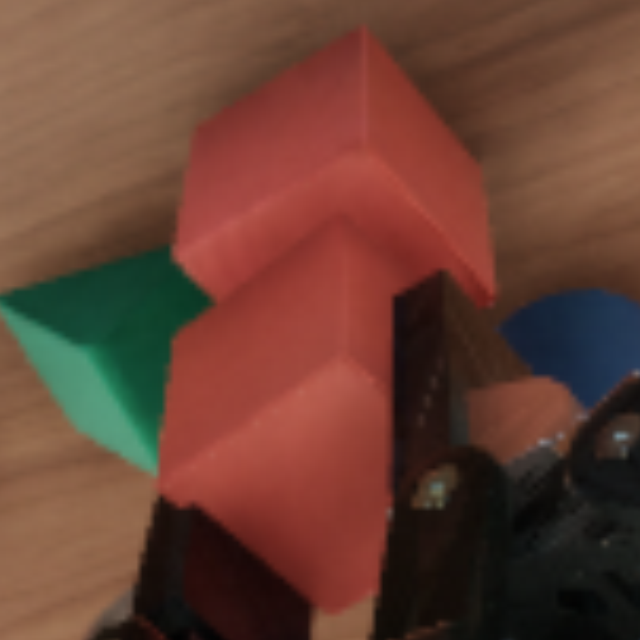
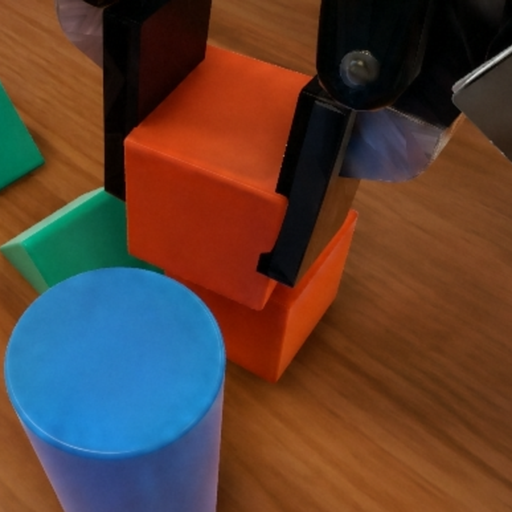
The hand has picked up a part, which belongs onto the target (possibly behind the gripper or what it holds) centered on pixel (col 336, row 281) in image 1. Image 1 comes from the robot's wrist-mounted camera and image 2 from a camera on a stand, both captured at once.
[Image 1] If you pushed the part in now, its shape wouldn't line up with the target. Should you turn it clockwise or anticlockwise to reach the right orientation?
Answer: Turn it clockwise.
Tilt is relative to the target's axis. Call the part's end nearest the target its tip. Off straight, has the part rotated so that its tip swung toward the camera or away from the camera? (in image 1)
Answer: Away from the camera
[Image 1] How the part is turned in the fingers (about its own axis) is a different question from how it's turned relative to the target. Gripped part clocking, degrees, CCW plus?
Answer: +5°
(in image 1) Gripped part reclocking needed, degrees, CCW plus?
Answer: -5°
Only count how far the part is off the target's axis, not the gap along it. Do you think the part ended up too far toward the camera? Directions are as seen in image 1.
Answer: No
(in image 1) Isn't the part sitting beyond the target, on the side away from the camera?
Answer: Yes
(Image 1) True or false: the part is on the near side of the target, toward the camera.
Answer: False
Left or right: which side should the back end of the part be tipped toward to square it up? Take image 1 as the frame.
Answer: Left
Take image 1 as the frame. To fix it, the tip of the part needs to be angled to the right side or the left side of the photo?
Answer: It needs to be angled to the right side.
